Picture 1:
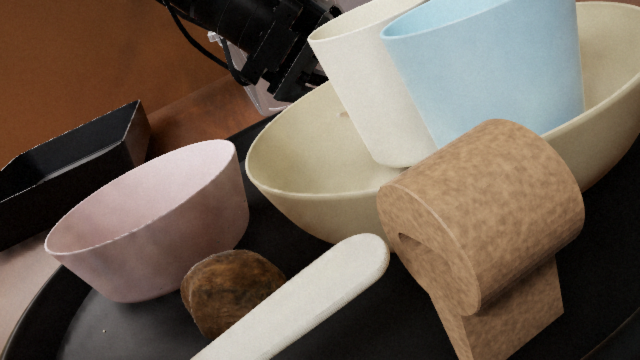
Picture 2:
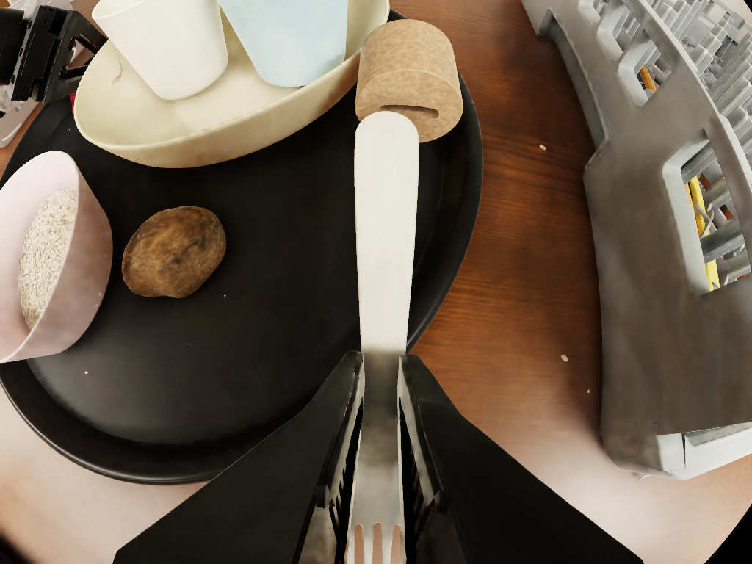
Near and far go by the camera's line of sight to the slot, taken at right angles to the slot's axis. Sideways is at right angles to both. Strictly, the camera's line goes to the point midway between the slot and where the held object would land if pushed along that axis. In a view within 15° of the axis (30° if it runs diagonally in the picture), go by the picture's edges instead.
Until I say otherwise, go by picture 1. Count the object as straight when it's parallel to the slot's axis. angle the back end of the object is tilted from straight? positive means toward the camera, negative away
-3°
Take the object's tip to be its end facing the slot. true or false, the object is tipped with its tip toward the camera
true
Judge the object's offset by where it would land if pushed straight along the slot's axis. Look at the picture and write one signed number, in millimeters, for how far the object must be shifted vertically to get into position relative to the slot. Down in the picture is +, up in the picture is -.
+9.0 mm
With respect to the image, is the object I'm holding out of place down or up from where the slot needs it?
up
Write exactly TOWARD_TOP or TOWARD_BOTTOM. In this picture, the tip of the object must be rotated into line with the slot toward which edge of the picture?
TOWARD_BOTTOM
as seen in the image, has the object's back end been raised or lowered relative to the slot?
it's been lowered.
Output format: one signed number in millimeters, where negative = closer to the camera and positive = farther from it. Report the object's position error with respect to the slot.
4.2
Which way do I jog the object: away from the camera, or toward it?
toward
